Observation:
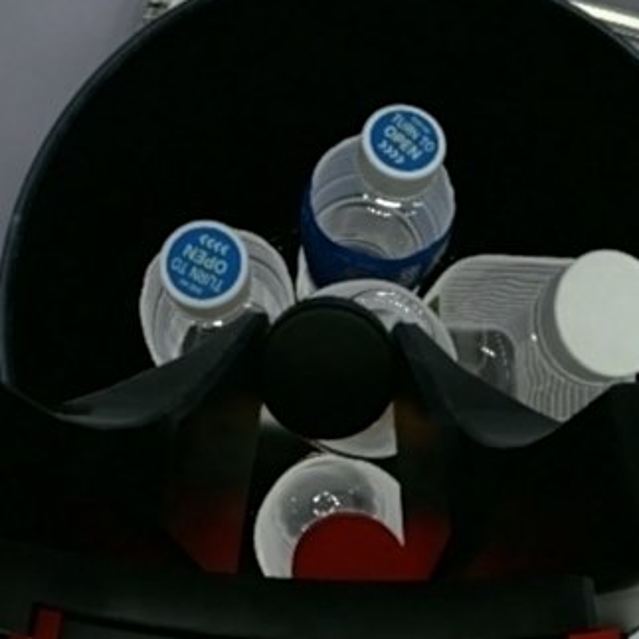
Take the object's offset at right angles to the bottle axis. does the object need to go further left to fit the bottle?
no
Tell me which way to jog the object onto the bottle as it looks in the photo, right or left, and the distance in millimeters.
Right, 15 millimeters
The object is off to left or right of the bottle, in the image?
Left
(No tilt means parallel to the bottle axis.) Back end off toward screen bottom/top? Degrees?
Toward screen bottom, 22°
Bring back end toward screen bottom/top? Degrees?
Toward screen top, 22°
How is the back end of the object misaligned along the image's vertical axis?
Tilted down
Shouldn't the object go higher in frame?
Yes
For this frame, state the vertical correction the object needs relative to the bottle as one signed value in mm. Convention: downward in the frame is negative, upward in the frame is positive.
+10 mm
